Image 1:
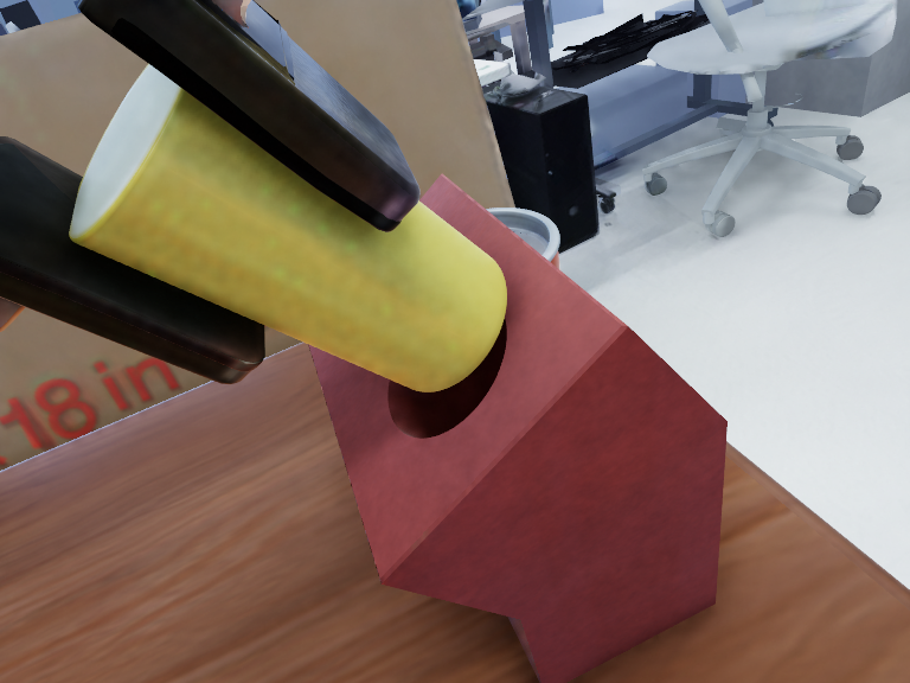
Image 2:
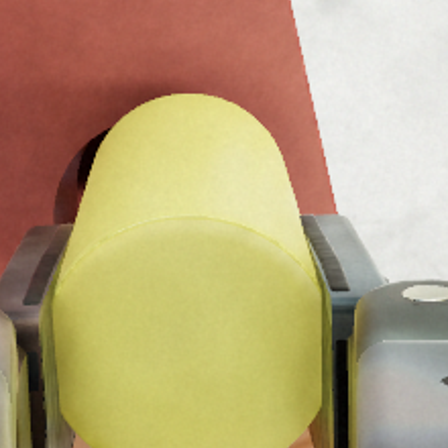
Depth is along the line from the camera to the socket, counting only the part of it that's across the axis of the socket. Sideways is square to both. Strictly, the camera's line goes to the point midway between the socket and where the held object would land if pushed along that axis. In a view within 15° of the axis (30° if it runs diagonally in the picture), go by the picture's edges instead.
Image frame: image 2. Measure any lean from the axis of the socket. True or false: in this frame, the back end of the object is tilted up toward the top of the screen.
False

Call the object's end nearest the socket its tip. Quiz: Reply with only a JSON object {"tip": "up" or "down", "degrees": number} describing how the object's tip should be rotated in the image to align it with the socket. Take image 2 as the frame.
{"tip": "down", "degrees": 7.8}

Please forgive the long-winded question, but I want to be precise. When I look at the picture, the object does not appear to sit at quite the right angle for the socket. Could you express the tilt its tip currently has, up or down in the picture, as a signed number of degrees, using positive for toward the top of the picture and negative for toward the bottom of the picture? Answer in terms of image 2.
+7.8°

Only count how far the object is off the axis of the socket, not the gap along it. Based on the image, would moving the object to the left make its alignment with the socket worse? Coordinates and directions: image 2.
No

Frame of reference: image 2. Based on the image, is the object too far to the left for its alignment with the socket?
No

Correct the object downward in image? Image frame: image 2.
Yes
